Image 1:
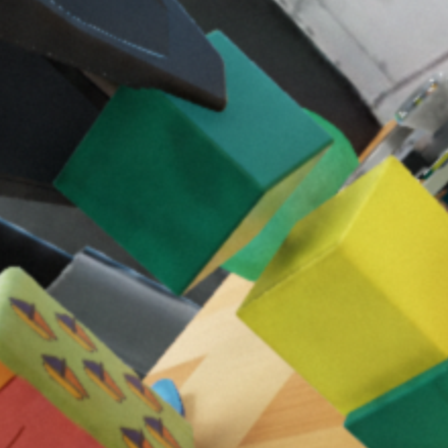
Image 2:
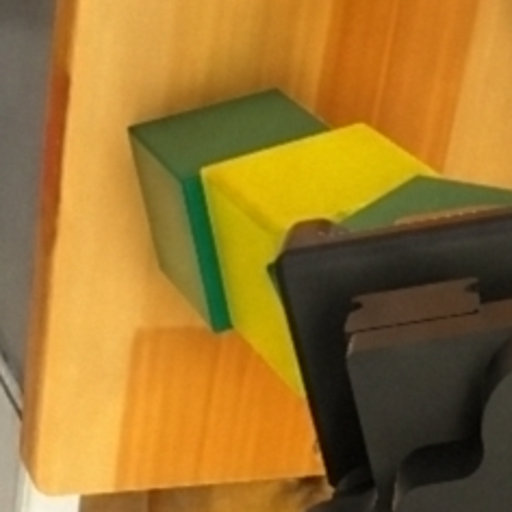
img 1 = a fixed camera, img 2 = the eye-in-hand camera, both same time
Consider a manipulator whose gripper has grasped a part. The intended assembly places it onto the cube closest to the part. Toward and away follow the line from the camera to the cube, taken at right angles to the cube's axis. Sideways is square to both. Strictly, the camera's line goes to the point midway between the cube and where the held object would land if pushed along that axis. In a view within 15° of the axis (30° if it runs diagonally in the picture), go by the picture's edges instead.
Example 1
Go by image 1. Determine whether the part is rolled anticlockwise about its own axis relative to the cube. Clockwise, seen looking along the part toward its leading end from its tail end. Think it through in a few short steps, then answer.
Across its leading end, its midline runs from [218, 267] to [303, 164]
Matched to the cube, that would run from [224, 262] to [297, 169]
So it's rolled about 9° anticlockwise
=> yes
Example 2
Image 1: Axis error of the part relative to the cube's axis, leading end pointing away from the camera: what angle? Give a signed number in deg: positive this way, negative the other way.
-15
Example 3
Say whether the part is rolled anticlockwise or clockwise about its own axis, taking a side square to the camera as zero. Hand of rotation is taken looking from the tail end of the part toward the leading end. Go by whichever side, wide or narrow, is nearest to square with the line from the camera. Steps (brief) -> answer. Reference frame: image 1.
Across its leading end, its midline runs from [218, 267] to [303, 164]
Square to the camera, that would run from [202, 276] to [315, 159]
So it's rolled about 35° clockwise
=> clockwise
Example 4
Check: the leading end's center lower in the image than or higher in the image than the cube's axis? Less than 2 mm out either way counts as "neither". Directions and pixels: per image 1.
lower
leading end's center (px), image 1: [259, 217]
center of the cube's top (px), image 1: [313, 232]
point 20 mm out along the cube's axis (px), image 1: [232, 153]
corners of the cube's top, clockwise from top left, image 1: [294, 221], [392, 150], [335, 245], [231, 316]
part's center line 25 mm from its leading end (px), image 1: [153, 120]
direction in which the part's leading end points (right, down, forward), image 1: [0.72, 0.68, 0.12]
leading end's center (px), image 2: [376, 303]
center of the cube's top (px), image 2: [374, 290]
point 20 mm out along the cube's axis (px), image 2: [436, 345]
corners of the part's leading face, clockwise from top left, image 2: [261, 265], [417, 171], [476, 336], [335, 435]
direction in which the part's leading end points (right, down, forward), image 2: [-0.65, -0.21, 0.73]
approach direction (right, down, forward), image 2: [-0.53, -0.45, 0.72]
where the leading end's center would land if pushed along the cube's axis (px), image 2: [350, 280]
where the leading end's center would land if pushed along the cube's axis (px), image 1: [294, 251]
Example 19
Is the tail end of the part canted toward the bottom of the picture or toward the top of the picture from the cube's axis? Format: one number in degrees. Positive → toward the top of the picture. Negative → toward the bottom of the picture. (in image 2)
15
